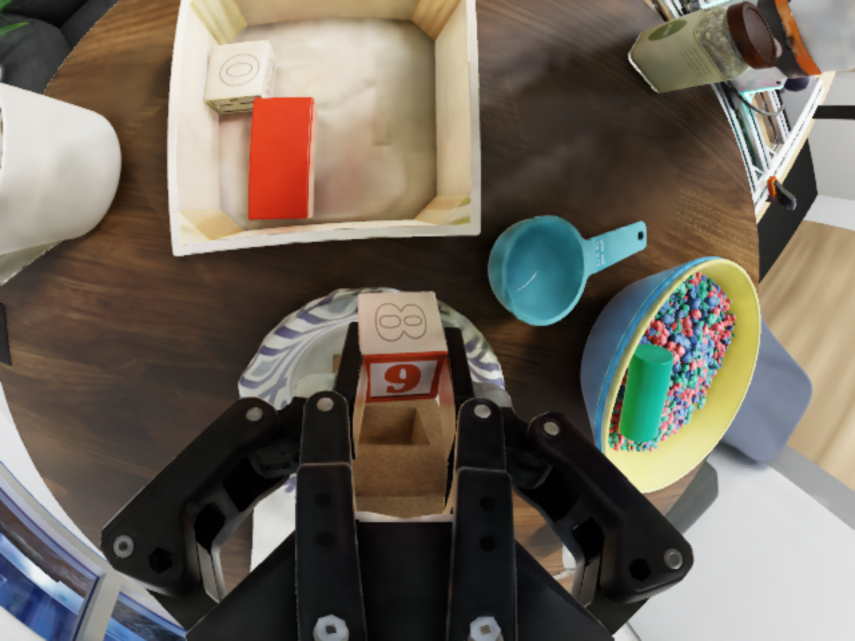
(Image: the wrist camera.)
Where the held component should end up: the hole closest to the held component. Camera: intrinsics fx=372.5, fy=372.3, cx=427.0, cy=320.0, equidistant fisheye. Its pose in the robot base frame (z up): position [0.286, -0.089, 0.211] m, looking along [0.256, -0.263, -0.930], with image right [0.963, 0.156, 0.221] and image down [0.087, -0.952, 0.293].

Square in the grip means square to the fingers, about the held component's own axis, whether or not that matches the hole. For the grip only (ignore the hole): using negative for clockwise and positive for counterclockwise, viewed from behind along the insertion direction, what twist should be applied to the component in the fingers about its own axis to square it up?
-8°
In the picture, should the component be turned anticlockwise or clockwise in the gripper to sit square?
clockwise
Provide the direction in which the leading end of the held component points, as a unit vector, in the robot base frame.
[0.13, -0.85, -0.52]
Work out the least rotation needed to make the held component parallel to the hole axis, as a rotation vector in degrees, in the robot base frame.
[-31, 0, -8]
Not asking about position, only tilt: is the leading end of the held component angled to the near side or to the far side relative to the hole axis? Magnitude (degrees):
far side, 32 deg
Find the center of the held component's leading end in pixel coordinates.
(396, 369)
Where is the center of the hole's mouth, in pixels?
(389, 424)
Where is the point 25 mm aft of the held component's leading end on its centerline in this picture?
(399, 328)
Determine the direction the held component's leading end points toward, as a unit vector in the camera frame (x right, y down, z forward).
[-0.12, 0.67, 0.74]
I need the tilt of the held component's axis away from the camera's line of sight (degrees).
34 deg
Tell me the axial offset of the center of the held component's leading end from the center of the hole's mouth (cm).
2.58 cm
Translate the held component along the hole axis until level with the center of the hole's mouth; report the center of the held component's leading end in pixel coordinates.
(388, 423)
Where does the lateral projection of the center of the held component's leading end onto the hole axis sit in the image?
(396, 369)
